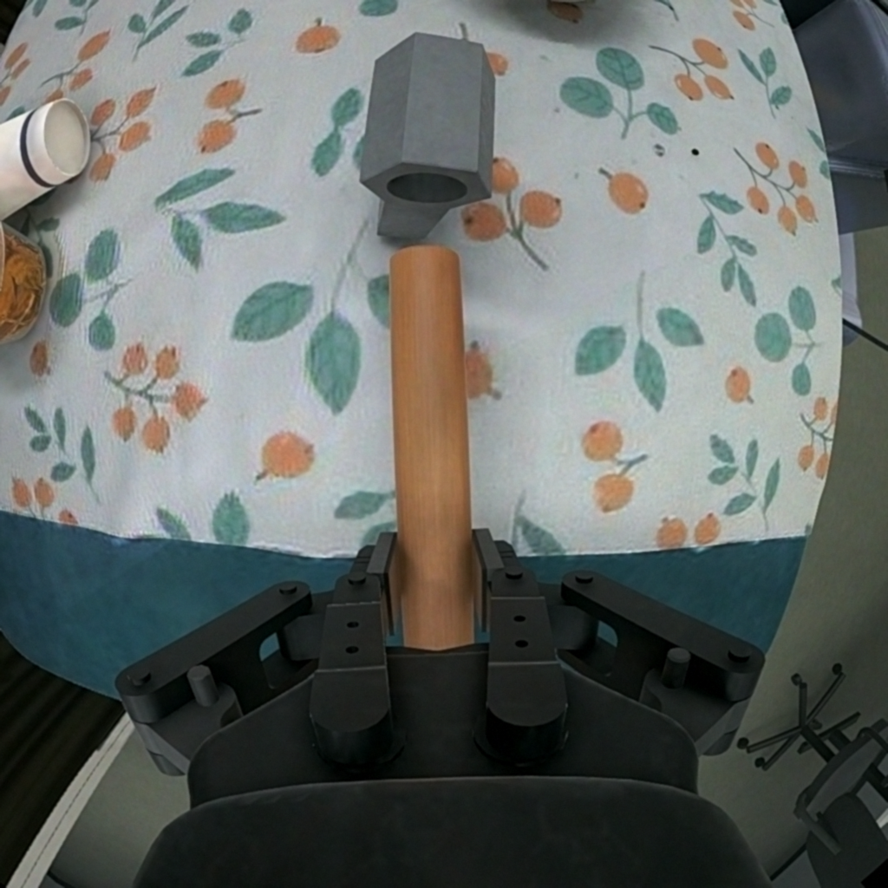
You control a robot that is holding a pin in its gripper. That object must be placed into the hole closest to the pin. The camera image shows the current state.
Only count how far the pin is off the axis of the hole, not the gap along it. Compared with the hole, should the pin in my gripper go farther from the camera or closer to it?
It should go closer to the camera.
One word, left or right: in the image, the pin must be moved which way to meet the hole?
left
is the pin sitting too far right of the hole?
yes
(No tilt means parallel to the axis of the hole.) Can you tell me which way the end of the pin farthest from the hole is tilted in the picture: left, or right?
Right
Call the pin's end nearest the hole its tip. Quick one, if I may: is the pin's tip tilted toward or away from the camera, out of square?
Away
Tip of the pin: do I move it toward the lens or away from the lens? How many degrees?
Toward the lens, 8.2°
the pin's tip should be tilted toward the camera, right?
yes
